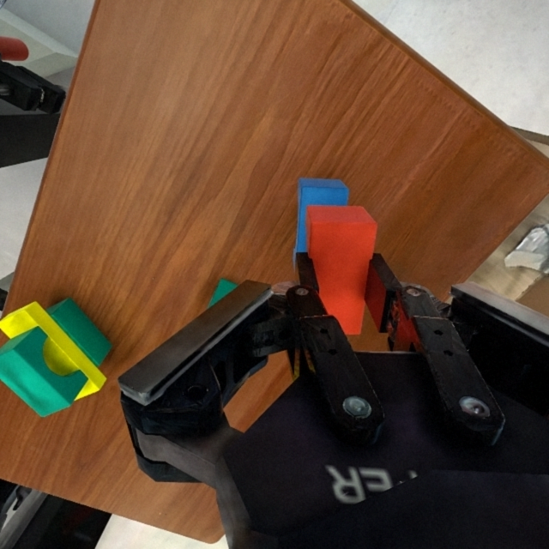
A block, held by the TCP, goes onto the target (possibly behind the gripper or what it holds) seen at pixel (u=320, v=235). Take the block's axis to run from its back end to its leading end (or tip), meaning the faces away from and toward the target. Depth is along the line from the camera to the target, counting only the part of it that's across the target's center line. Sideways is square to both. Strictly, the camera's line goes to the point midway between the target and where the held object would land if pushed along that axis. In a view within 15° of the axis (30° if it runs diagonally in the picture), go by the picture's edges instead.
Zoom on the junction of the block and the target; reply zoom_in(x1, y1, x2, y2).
zoom_in(260, 170, 450, 360)
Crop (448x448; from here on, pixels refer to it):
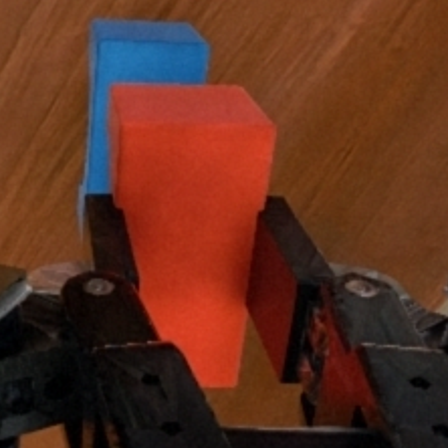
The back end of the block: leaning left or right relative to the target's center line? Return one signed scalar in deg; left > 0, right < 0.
1
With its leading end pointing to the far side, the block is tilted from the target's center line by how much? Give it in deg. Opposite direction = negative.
0
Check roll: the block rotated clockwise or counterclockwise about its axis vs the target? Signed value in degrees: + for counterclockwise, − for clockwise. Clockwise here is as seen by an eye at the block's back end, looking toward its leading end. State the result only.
1
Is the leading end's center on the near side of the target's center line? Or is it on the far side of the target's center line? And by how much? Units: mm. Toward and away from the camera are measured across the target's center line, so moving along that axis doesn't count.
3 mm to the far side
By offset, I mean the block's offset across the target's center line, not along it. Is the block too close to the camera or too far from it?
Too far
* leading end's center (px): (163, 208)
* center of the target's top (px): (143, 155)
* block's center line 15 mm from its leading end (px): (173, 236)
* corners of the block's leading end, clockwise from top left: (108, 81), (243, 84), (211, 319), (94, 317)
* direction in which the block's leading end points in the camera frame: [0.01, -0.44, 0.90]
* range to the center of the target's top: 21.9 cm
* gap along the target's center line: 31 mm
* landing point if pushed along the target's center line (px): (146, 163)
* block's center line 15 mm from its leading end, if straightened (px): (173, 236)
